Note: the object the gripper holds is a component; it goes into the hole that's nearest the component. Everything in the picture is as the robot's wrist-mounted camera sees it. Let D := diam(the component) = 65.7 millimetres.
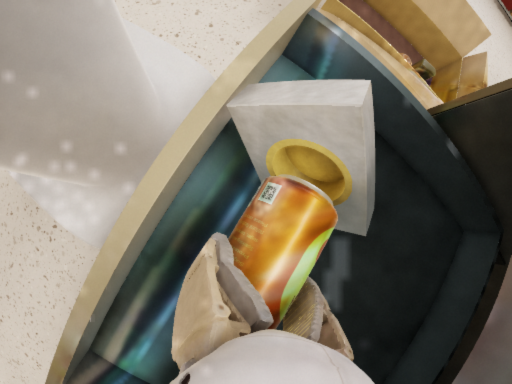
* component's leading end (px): (305, 191)
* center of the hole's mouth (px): (307, 176)
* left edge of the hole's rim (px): (272, 158)
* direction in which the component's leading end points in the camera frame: [0.51, -0.84, 0.19]
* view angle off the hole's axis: 52°
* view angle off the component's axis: 73°
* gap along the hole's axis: 20.0 mm
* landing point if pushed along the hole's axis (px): (314, 173)
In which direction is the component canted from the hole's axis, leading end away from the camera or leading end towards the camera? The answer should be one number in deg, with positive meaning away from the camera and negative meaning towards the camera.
-18
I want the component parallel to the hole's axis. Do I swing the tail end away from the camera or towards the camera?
towards
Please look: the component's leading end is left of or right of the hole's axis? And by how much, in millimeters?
right, 4.4 mm
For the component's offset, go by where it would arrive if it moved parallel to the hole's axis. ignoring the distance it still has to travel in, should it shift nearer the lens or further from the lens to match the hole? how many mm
further from the lens, 7.3 mm
